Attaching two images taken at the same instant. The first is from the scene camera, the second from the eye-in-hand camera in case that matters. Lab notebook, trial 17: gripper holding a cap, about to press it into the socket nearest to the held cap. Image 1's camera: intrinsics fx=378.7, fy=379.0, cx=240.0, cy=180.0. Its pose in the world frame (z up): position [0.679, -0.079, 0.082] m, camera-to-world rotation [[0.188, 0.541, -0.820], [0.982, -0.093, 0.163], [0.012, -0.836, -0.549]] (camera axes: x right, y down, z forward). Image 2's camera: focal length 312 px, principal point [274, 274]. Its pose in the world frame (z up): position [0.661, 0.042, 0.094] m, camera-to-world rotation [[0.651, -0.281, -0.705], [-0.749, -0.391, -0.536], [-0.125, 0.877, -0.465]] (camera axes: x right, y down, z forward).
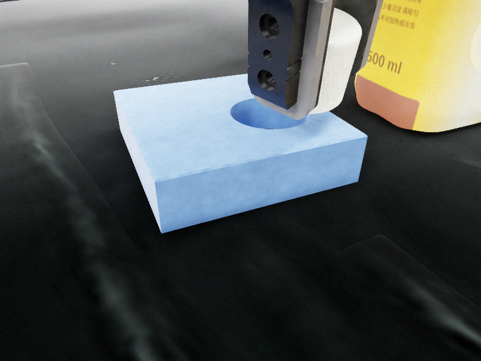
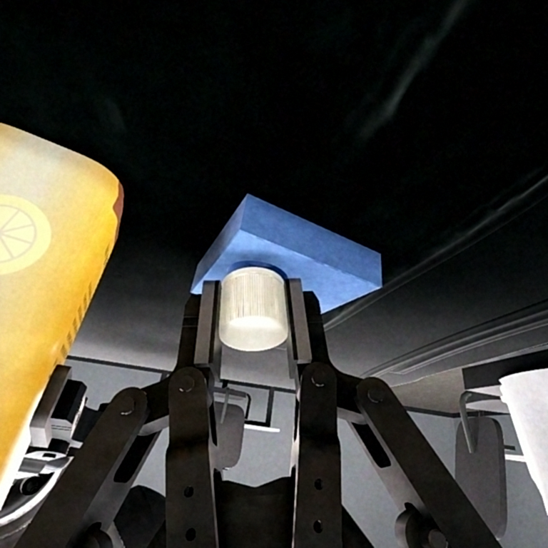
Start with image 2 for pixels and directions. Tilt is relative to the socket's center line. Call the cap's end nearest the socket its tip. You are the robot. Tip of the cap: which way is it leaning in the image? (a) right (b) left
b
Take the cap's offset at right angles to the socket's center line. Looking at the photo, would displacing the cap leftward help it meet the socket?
No
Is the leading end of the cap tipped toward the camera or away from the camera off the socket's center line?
Away
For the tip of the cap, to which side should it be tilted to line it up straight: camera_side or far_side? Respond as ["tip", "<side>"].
["tip", "camera_side"]
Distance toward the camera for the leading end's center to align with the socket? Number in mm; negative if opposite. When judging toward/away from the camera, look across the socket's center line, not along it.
-14.6
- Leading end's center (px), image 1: [303, 89]
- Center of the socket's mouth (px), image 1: [269, 112]
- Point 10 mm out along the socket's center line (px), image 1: [270, 88]
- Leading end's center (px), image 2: [253, 287]
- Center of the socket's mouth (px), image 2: [257, 276]
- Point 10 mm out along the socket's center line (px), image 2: [254, 293]
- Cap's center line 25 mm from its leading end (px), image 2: [254, 336]
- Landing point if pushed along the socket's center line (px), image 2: [257, 262]
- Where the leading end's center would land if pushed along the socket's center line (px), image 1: [299, 122]
